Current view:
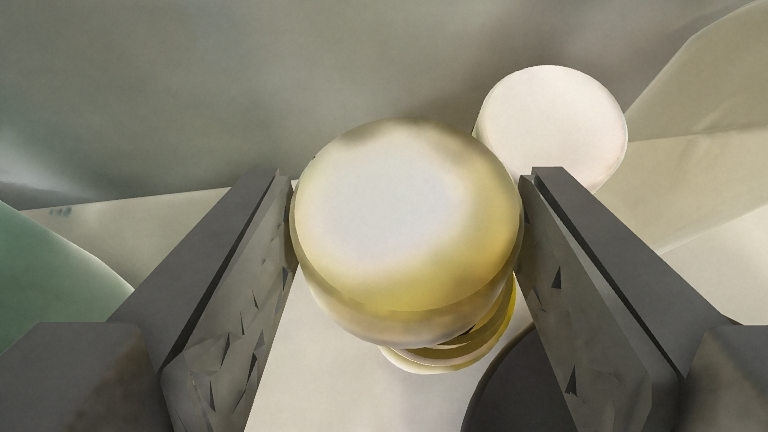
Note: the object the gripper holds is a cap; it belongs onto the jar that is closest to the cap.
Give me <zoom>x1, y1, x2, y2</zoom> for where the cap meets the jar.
<zoom>260, 82, 610, 432</zoom>
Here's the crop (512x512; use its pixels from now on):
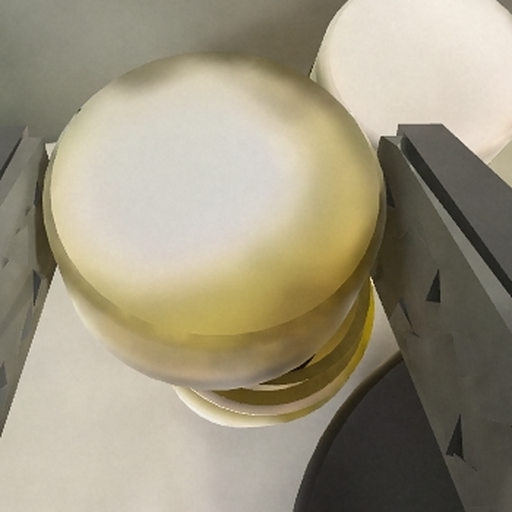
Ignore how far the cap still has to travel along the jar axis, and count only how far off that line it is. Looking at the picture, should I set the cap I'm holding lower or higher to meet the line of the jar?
lower
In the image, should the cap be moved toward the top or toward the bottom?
Bottom
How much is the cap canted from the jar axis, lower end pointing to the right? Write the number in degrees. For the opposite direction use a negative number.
-1
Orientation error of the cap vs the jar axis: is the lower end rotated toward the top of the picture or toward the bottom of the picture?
Down
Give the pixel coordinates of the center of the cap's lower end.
(210, 244)
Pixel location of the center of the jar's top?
(268, 280)
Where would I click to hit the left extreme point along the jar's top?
(166, 281)
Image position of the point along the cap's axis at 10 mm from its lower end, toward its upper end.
(212, 199)
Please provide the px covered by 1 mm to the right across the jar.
7.8
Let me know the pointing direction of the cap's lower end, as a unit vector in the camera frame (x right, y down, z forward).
[0.02, 0.49, 0.87]
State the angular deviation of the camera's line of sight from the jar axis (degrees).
13
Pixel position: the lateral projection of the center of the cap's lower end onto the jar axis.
(281, 250)
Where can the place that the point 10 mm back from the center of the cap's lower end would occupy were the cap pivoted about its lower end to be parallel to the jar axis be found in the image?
(212, 216)
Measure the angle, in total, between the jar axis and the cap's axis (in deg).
10
